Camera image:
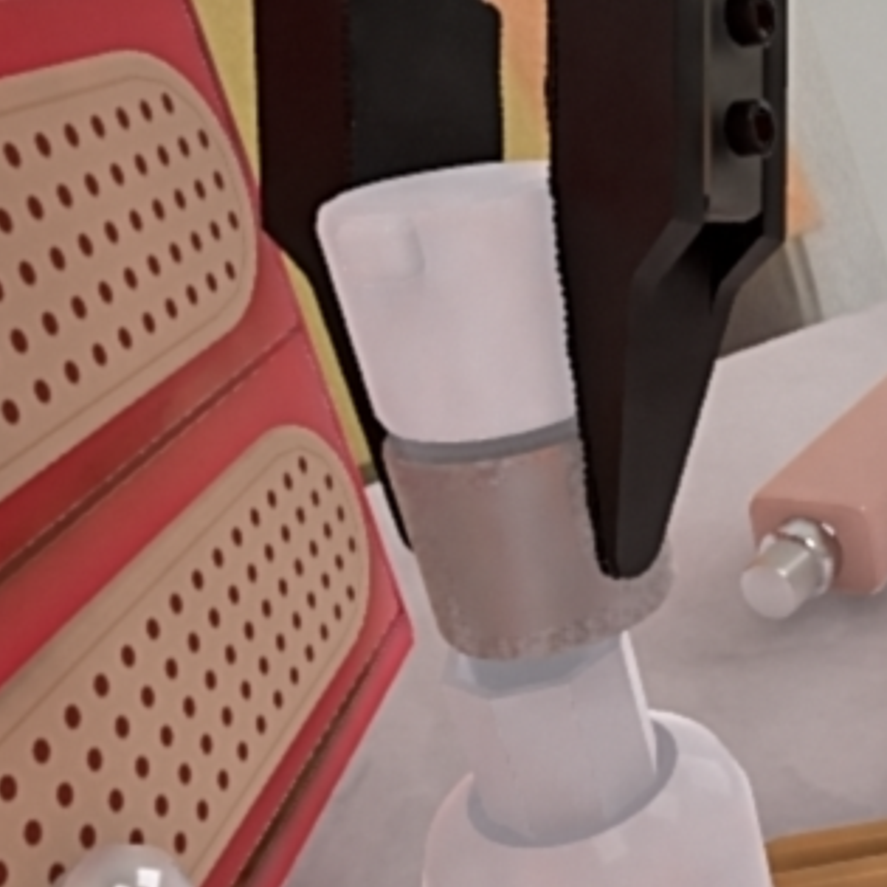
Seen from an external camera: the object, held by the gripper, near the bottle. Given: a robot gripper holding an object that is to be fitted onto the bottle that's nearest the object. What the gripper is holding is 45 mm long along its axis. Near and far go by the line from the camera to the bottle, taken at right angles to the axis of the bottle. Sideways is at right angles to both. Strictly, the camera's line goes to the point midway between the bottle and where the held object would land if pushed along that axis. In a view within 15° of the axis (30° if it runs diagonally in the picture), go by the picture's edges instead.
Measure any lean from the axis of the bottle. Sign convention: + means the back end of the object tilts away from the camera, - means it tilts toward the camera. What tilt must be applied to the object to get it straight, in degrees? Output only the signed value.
-2
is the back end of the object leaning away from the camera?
yes
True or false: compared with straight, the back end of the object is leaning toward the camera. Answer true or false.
false
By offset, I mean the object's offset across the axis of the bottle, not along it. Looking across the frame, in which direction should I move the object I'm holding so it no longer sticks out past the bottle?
To the left.
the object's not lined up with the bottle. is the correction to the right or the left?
to the left
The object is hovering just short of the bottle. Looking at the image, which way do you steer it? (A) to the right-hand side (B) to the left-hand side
B
